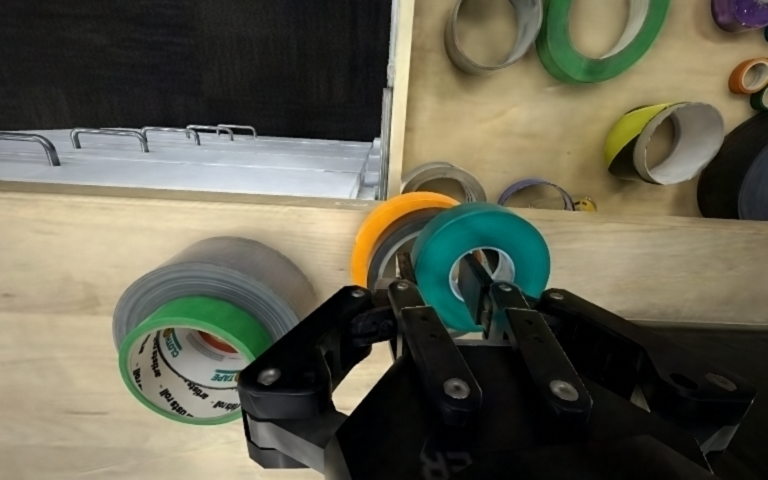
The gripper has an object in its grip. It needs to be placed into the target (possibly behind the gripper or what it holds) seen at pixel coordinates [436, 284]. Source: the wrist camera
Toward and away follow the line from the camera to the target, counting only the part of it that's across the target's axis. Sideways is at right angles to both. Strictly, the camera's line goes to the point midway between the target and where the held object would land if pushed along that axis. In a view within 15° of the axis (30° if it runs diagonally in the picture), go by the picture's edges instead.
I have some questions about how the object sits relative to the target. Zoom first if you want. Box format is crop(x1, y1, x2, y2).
crop(290, 130, 640, 480)
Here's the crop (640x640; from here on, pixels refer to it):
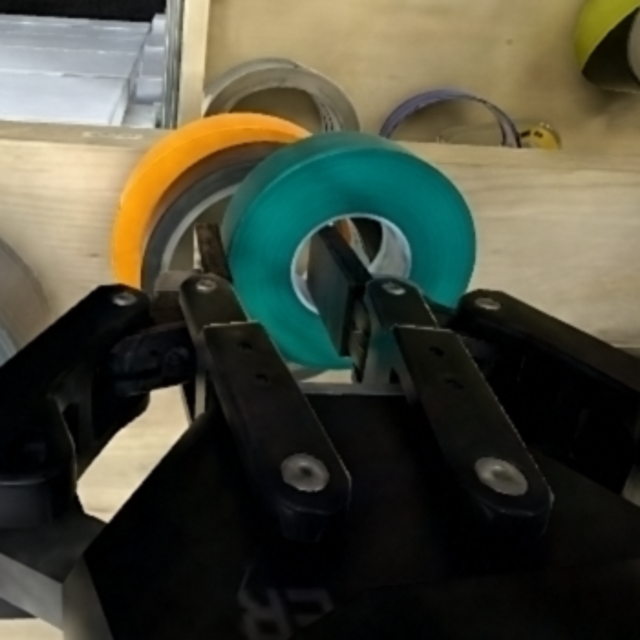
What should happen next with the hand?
Shift the object 25.8 mm to the left and 14.8 mm further from the camera. Then guide it straight in.
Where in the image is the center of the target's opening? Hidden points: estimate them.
(268, 282)
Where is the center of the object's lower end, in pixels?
(331, 239)
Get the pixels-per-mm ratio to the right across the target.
2.7
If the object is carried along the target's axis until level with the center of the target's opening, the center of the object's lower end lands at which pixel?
(319, 220)
